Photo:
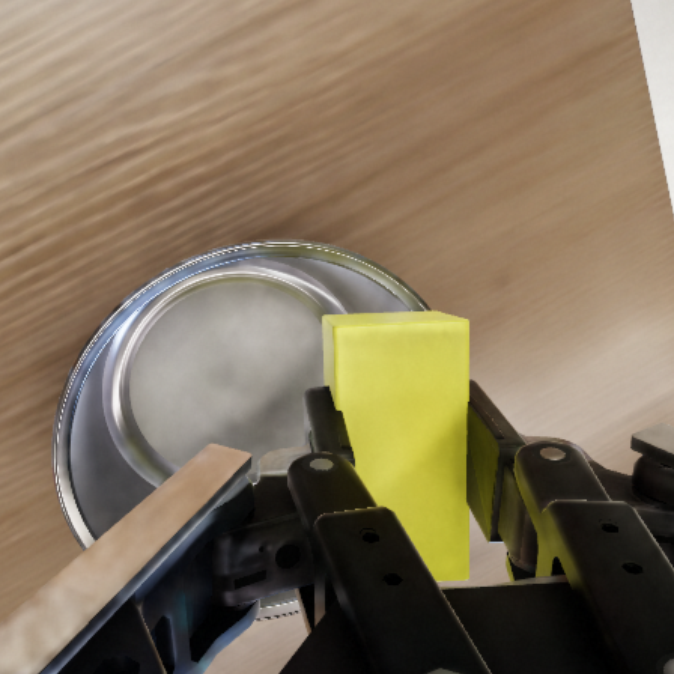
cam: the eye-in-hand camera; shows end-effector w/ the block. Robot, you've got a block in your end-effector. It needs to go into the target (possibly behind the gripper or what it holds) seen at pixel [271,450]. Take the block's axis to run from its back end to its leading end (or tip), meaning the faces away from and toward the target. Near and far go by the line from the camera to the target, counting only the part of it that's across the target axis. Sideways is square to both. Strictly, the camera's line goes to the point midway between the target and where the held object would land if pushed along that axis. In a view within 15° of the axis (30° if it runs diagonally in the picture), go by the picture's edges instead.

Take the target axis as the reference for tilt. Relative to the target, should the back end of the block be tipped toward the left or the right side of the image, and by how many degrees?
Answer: Toward the right side, 4 degrees
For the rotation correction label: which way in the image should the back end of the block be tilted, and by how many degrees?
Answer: Right, 4°
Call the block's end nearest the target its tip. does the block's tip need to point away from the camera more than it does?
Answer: no
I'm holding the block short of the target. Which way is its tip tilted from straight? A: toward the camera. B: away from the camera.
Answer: B
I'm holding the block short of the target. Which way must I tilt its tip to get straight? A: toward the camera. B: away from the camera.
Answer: A
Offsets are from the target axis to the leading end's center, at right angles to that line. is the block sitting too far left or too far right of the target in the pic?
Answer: too far right
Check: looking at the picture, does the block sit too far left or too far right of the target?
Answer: Too far right
